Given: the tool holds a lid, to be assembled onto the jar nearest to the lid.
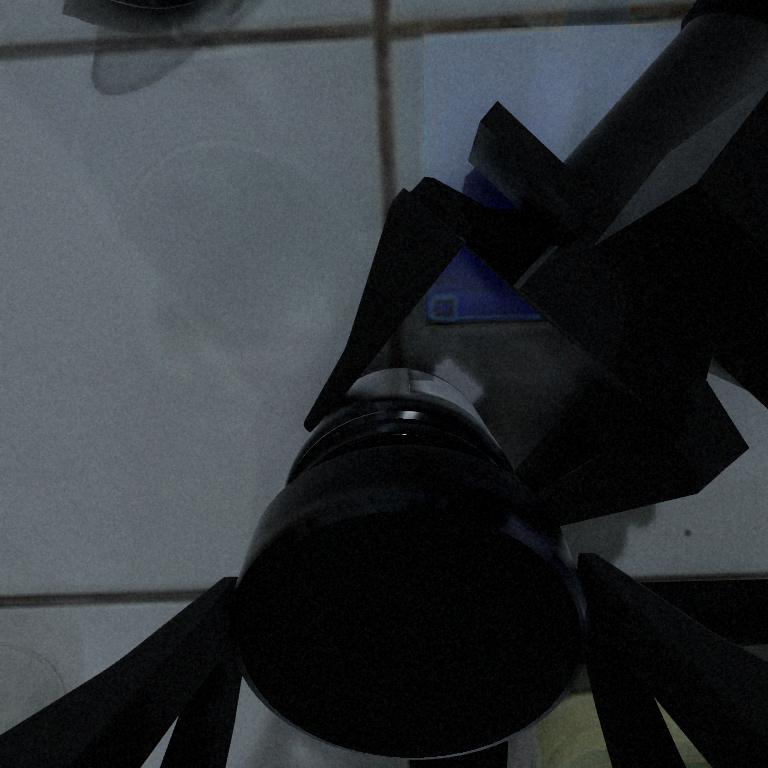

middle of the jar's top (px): (401, 558)
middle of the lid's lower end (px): (407, 580)
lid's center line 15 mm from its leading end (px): (408, 641)
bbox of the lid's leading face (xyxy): [247, 443, 568, 690]
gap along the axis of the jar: 12.3 mm
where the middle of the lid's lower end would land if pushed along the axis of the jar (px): (406, 554)
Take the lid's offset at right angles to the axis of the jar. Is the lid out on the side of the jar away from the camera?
No
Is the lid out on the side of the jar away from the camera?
No
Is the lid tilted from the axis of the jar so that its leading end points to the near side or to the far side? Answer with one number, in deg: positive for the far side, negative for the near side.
-17
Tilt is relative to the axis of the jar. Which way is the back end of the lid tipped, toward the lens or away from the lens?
Away from the lens
